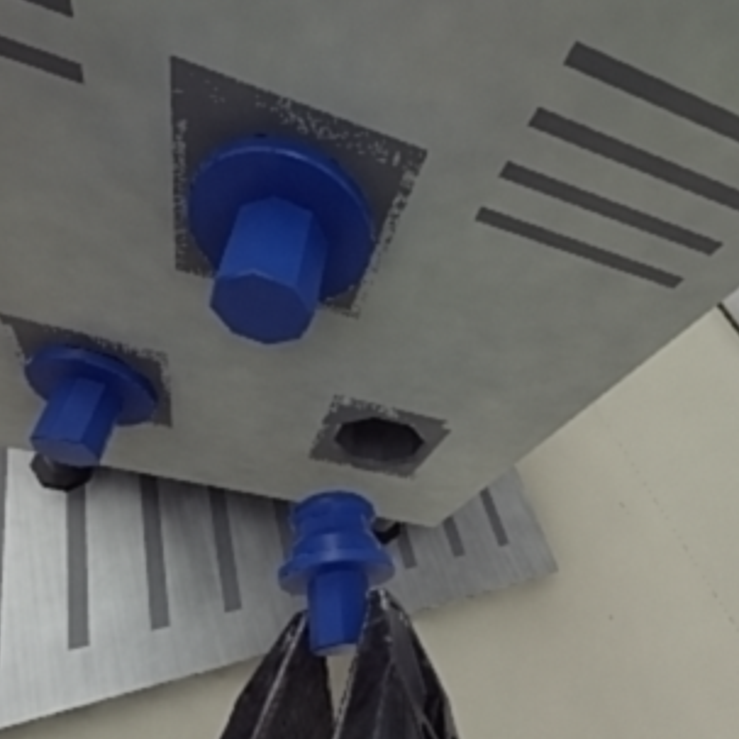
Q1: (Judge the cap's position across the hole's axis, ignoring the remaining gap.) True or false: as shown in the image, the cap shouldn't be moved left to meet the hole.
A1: True

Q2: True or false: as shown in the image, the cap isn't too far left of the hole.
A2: False

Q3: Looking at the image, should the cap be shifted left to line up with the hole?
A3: No

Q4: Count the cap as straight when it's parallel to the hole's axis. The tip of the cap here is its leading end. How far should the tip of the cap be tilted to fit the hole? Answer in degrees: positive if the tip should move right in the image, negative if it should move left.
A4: +11°

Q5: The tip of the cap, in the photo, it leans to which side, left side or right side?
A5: left

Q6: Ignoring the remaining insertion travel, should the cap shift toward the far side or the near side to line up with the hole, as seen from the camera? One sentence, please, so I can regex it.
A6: It should shift toward the near side.

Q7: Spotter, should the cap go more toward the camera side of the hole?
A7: Yes
